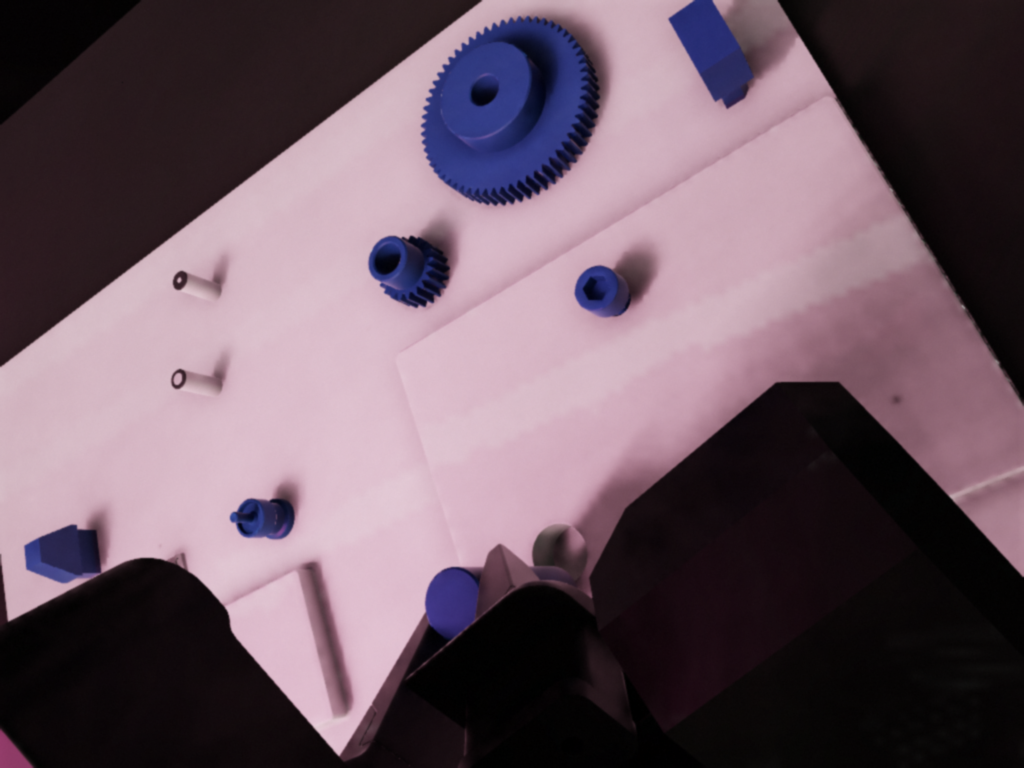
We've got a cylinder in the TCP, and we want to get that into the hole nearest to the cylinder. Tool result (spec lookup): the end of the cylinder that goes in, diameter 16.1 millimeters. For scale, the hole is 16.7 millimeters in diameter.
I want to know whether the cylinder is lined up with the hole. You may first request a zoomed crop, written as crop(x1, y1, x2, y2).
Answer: crop(380, 500, 620, 740)
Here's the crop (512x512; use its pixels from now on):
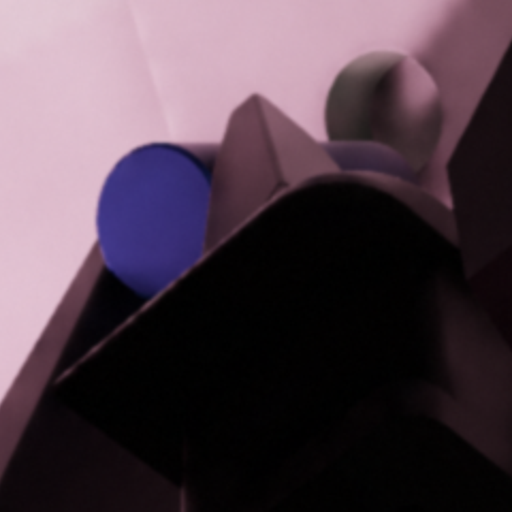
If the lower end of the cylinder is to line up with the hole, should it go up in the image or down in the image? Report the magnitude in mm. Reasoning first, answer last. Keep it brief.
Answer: Leading end at (368, 205), hole at (382, 116)
Gap along the axis ≈ 3.6 mm
Pushed straight in, it lands at (380, 204)
Its miss has a component of 88.1 px down in the image
Scale that way ≈ 7.89 px/mm
Offset = 88.1 / 7.89 = 11.2 mm
Answer: Up, 11.2 mm
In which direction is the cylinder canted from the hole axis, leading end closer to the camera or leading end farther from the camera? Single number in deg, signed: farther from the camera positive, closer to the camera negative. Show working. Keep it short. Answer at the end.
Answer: If it were straight, the cylinder would be seen about 26° from end-on
It's seen about 27° from end-on
Its back end leans 27 - 26 = 1° farther from the camera, so its leading end points closer to the camera
Answer: -1
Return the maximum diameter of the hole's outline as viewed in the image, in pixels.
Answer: 132 px
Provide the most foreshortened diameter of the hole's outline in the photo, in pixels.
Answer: 116 px
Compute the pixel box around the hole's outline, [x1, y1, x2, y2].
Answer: [325, 50, 441, 182]
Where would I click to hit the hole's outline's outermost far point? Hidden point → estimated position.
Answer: (324, 119)
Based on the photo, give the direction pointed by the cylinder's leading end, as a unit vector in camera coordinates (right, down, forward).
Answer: [0.49, 0.18, 0.85]
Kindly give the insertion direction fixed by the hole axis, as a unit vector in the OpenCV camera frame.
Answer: [0.47, 0.18, 0.86]
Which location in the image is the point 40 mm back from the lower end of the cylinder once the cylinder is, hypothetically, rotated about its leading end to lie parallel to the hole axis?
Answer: (209, 219)
